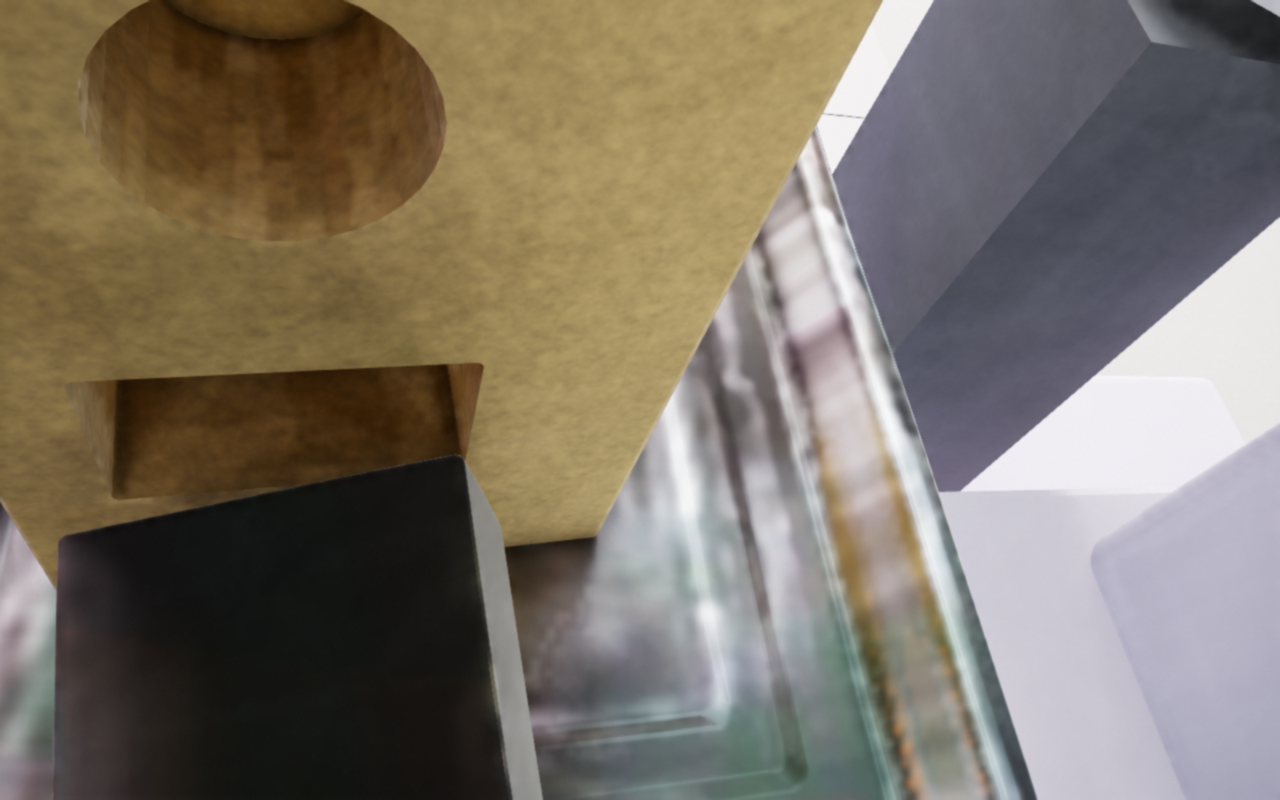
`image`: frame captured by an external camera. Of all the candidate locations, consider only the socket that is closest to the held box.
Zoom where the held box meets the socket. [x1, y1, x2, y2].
[0, 50, 750, 800]
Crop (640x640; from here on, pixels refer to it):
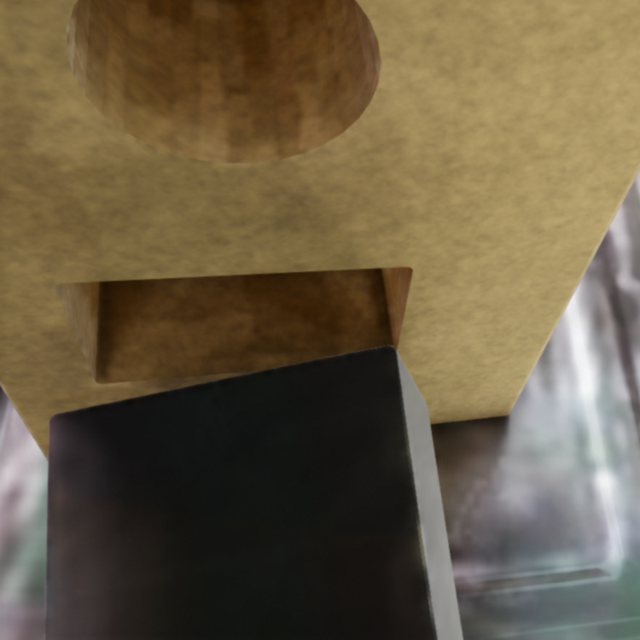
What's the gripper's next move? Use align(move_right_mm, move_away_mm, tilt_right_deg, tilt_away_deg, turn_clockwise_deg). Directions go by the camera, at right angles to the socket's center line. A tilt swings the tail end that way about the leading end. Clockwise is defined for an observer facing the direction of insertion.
align(-0.5, -1.7, -1, -4, 17)
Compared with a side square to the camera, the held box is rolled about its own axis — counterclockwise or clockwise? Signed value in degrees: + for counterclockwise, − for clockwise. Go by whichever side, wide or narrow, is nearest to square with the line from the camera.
17
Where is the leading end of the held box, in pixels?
(259, 406)
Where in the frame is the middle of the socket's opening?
(250, 327)
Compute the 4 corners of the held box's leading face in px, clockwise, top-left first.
(45, 412), (396, 337), (427, 402), (144, 464)
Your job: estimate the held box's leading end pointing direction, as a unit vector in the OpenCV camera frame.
[-0.22, -0.88, 0.41]
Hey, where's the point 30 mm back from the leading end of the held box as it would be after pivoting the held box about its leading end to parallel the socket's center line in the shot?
(272, 604)
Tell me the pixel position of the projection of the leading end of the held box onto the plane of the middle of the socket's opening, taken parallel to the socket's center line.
(254, 332)
